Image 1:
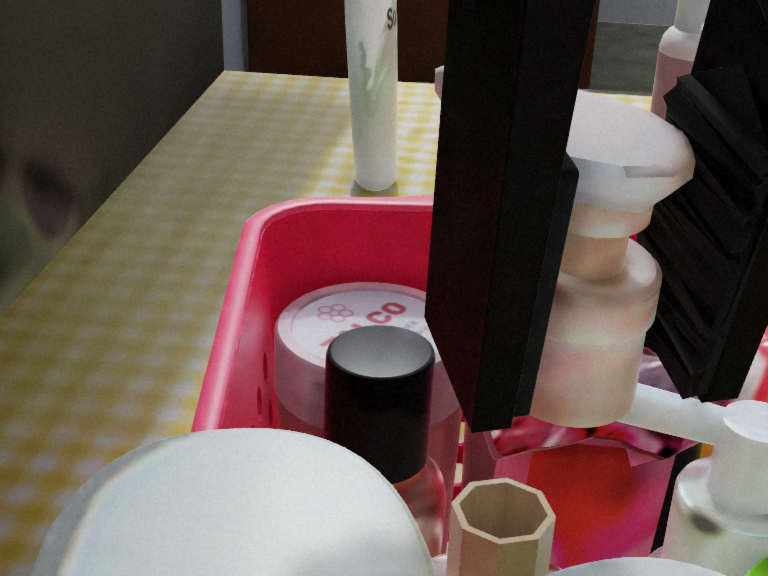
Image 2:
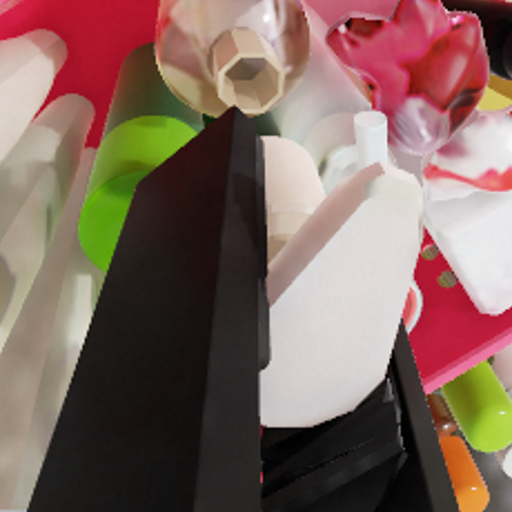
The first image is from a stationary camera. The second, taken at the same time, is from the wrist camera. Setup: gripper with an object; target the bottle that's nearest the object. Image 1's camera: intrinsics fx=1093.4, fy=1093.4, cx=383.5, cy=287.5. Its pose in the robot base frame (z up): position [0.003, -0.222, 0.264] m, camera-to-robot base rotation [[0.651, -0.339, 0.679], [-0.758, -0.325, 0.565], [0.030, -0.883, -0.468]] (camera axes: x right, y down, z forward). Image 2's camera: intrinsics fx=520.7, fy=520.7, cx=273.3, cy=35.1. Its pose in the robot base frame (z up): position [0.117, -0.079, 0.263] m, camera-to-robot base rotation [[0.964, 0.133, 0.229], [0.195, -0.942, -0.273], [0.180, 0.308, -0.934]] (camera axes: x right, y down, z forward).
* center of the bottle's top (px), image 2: (251, 83)
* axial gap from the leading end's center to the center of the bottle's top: 0.0331 m
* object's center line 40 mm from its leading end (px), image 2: (292, 338)
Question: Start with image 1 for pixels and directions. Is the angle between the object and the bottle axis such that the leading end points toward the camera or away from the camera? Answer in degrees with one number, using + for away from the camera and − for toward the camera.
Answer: 5
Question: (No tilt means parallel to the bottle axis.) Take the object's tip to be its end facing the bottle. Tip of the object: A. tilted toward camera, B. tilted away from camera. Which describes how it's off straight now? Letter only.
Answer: B
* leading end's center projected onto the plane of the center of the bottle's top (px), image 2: (246, 115)
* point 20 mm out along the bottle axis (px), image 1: (511, 423)
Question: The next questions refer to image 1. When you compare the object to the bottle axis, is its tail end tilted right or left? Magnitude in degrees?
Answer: right, 3°
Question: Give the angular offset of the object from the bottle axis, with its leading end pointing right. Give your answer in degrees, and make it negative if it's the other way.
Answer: -3
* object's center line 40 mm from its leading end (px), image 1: (606, 178)
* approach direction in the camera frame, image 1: [-0.03, 0.88, 0.47]
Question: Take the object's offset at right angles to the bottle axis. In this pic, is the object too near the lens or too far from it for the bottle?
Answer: Too near
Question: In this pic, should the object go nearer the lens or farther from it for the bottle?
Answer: Farther
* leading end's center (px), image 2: (265, 180)
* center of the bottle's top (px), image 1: (502, 508)
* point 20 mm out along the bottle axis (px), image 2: (263, 114)
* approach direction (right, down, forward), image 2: [-0.18, -0.31, 0.93]
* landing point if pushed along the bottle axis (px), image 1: (547, 531)
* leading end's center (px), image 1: (566, 383)
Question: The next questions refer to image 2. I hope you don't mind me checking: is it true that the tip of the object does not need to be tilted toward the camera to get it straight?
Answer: Yes
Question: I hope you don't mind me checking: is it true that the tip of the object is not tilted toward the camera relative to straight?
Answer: No
